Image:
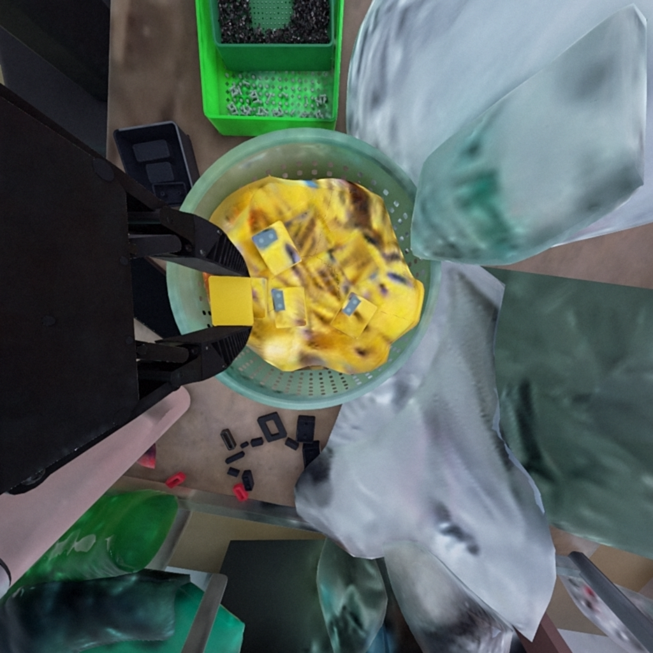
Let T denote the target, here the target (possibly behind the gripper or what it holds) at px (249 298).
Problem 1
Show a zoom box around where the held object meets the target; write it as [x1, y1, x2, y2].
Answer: [190, 260, 290, 360]
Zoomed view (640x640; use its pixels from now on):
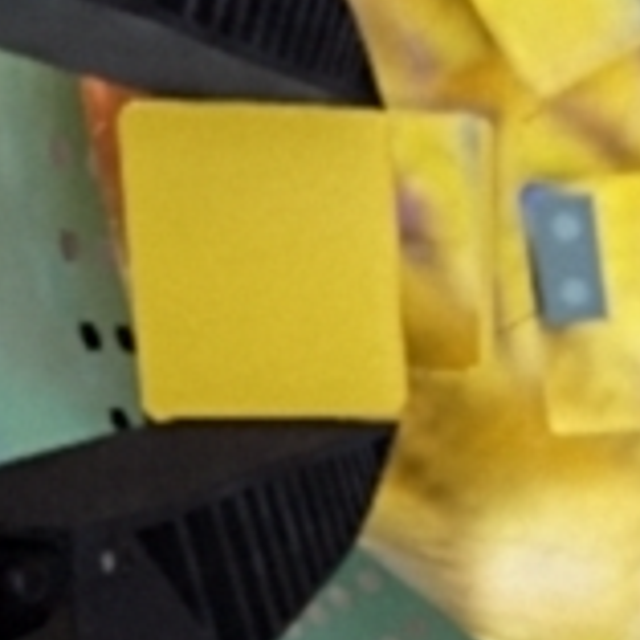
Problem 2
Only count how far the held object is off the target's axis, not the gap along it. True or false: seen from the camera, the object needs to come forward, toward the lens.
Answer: True
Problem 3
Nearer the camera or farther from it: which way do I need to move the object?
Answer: Nearer the camera.
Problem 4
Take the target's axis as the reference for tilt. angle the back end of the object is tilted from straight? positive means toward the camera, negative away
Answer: +9°
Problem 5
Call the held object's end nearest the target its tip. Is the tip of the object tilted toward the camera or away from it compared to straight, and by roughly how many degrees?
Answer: Away from the camera, 9°
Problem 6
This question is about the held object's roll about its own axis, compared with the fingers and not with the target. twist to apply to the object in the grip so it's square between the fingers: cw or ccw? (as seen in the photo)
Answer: cw
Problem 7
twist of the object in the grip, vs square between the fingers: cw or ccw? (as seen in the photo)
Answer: ccw
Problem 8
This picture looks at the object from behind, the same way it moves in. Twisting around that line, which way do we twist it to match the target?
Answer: Clockwise.
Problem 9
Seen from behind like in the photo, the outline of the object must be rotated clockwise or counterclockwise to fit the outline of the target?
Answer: clockwise
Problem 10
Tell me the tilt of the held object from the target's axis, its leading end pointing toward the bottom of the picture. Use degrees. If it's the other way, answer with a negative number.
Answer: 4
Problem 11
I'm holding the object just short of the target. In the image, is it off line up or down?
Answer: up
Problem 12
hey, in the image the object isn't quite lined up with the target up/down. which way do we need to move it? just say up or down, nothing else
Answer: down
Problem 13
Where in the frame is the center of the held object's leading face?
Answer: [276, 262]
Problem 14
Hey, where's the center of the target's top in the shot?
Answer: [377, 243]
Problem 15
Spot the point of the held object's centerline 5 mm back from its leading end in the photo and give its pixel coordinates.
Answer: [264, 262]
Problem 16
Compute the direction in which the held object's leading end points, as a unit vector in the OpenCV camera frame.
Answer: [-0.14, -0.14, 0.98]
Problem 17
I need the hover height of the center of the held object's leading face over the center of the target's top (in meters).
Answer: 0.028 m
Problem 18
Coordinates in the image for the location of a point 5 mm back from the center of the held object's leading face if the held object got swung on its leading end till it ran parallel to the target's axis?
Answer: [260, 267]
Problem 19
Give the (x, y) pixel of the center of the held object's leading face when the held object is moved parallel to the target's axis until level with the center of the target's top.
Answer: [353, 238]
